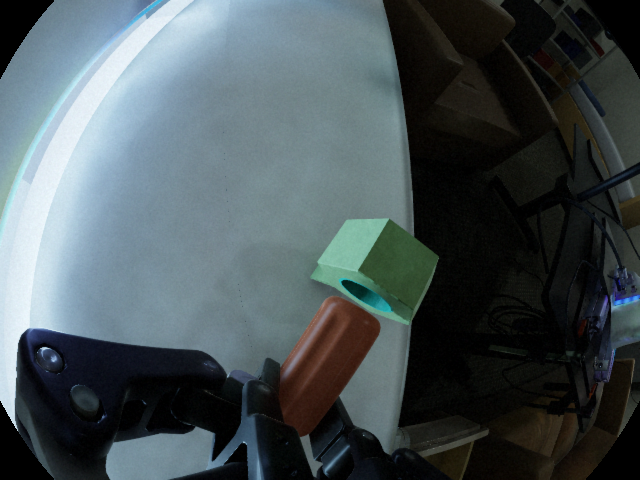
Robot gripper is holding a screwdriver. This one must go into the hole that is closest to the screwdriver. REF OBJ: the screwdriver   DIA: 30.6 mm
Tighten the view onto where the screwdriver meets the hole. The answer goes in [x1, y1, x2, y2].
[220, 200, 500, 480]
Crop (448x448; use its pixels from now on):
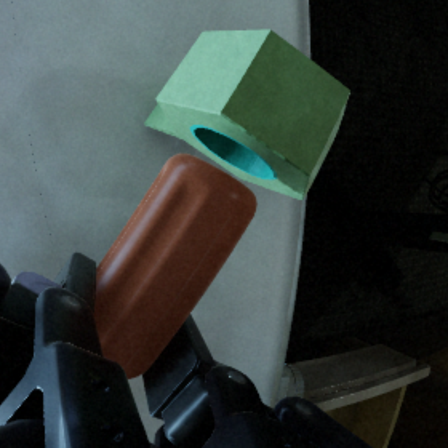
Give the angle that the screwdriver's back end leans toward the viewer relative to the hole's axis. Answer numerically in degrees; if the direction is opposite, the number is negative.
-4
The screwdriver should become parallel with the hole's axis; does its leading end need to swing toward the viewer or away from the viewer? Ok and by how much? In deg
Away, 4°
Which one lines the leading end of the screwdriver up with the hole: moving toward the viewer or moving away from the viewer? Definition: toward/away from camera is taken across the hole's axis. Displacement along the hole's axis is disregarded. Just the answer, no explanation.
Away
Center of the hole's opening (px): [232, 153]
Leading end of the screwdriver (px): [219, 173]
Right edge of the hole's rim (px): [271, 177]
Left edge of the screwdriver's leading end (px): [180, 150]
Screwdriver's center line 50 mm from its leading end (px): [127, 312]
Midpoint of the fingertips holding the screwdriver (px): [120, 306]
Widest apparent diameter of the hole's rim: 91 px
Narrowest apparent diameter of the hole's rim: 22 px
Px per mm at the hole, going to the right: 2.9
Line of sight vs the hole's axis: 76°
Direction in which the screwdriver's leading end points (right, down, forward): [0.54, -0.80, 0.25]
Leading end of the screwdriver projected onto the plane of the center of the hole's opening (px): [239, 141]
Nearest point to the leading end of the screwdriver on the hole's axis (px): [215, 182]
